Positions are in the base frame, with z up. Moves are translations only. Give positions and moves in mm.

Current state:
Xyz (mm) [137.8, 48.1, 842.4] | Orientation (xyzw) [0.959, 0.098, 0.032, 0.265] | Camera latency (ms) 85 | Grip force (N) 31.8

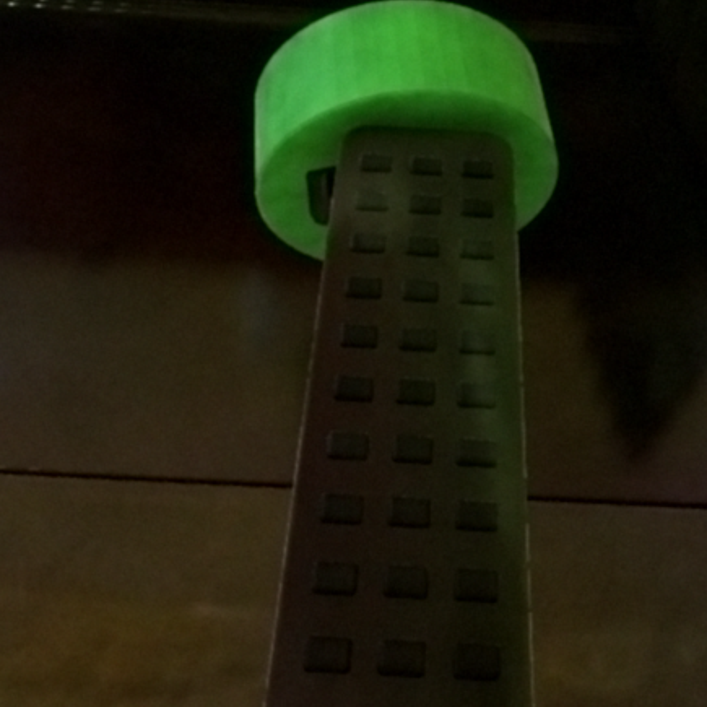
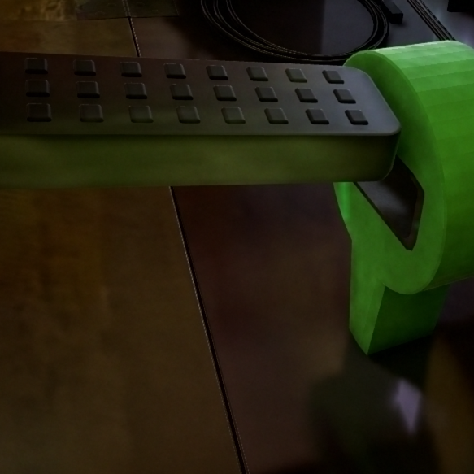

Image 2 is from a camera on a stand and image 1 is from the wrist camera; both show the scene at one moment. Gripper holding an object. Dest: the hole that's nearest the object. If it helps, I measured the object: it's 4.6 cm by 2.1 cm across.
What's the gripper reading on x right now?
137.8 mm
